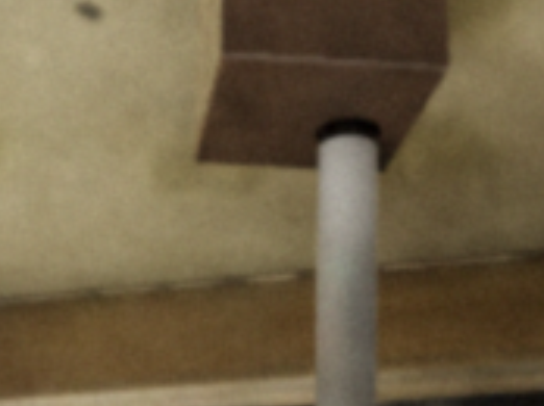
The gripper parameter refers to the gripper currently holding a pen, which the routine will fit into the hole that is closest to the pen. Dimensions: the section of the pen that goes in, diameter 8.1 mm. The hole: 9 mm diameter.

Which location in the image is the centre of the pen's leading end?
(347, 139)
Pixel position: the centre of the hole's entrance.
(348, 132)
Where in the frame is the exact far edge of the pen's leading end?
(347, 150)
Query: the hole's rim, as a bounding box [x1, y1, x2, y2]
[315, 117, 380, 146]
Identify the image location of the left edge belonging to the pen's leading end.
(318, 140)
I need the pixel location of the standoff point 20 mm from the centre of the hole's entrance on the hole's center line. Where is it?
(348, 267)
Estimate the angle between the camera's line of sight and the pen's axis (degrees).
66.4°
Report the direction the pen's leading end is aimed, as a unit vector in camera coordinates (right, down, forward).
[0.04, -0.98, 0.19]
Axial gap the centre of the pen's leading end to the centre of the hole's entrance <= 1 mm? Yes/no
yes
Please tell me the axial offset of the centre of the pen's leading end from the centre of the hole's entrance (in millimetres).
0.8 mm
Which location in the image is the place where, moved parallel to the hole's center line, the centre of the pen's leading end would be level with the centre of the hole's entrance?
(347, 133)
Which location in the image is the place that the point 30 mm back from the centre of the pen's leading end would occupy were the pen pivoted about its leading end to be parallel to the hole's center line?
(348, 344)
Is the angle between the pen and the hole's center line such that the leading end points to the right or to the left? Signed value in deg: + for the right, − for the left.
0.7
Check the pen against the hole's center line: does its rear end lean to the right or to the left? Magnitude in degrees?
left, 0.7°
